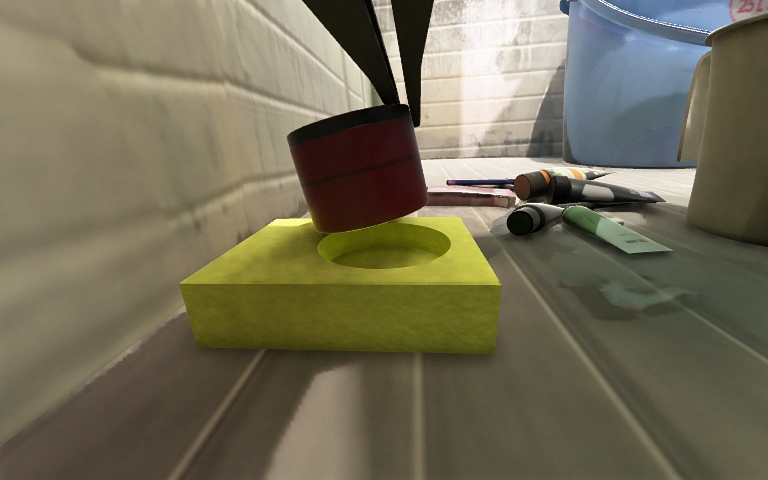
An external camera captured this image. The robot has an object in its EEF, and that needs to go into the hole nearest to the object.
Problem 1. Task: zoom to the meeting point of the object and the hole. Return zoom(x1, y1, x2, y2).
zoom(270, 60, 540, 330)
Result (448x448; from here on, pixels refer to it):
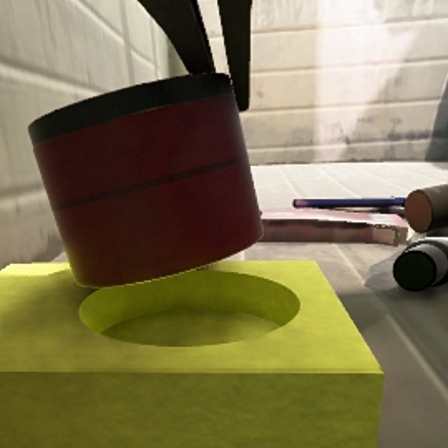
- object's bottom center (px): (169, 256)
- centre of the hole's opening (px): (189, 300)
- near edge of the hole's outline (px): (193, 346)
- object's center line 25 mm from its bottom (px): (150, 184)
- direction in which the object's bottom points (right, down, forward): [0.24, 0.94, 0.26]
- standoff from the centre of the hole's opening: 9 mm
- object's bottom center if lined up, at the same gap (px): (188, 272)
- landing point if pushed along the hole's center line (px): (171, 282)

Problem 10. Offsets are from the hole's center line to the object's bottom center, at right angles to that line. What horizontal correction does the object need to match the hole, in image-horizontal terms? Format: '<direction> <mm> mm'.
right 6 mm

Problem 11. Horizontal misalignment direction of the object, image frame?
left

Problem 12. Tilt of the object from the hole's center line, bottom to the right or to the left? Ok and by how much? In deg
right, 12°

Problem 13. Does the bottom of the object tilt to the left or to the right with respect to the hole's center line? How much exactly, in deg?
right, 12°

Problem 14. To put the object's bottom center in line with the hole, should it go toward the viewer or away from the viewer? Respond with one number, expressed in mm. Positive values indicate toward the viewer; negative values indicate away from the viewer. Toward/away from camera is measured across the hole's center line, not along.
19

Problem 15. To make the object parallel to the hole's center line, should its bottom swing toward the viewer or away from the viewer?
away

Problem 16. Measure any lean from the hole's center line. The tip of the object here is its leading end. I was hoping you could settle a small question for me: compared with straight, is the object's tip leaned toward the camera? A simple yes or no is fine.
Yes
